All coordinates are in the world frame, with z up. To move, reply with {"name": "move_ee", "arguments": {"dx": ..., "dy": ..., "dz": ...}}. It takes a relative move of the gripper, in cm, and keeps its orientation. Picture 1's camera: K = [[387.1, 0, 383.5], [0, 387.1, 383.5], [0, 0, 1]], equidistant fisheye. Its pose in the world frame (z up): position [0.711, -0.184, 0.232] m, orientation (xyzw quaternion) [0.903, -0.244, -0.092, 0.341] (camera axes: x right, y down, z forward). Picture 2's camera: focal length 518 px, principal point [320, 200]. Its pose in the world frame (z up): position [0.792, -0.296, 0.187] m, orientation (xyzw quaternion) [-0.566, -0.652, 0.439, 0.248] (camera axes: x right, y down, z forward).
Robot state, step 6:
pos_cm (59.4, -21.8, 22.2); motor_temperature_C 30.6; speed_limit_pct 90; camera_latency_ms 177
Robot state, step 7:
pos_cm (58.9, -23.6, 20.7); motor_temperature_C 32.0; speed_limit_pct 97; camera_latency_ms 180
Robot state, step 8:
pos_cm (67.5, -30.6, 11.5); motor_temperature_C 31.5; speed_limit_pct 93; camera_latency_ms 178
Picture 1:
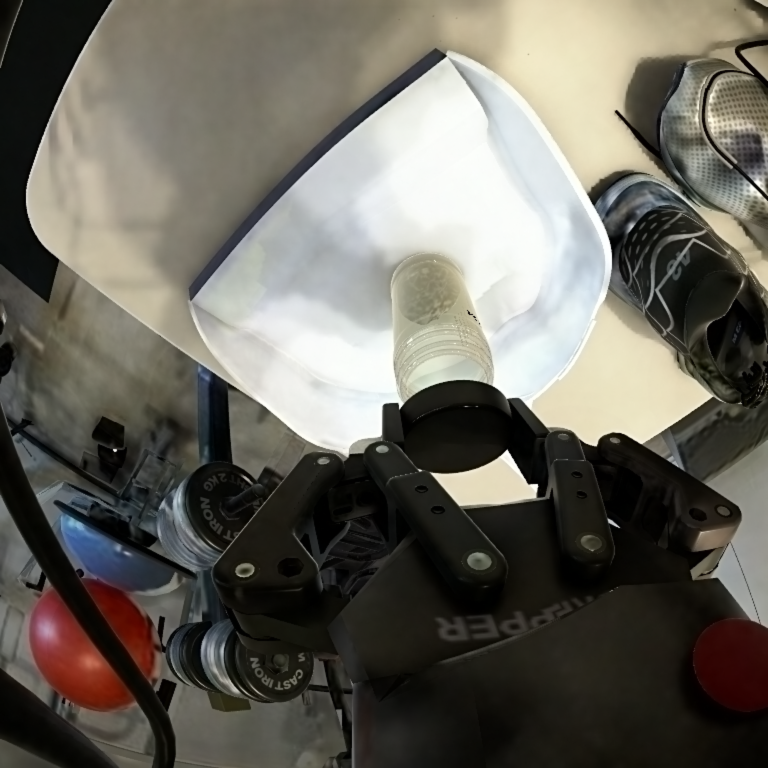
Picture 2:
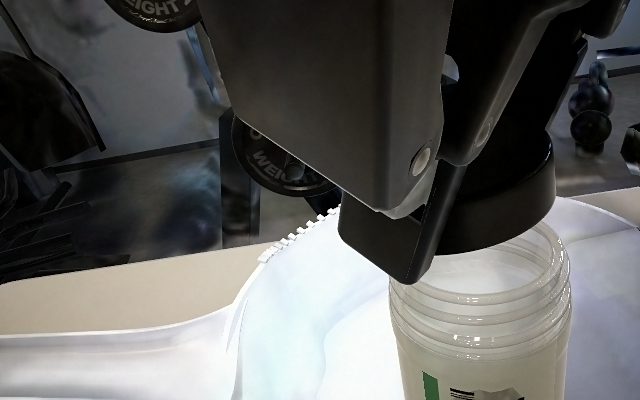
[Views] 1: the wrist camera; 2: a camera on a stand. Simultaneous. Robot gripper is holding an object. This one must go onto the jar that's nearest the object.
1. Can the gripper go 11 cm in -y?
{"name": "move_ee", "arguments": {"dx": 0.0, "dy": -11.0, "dz": 0.0}}

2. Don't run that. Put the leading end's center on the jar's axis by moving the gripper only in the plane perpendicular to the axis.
{"name": "move_ee", "arguments": {"dx": 0.2, "dy": 0.6, "dz": 0.0}}
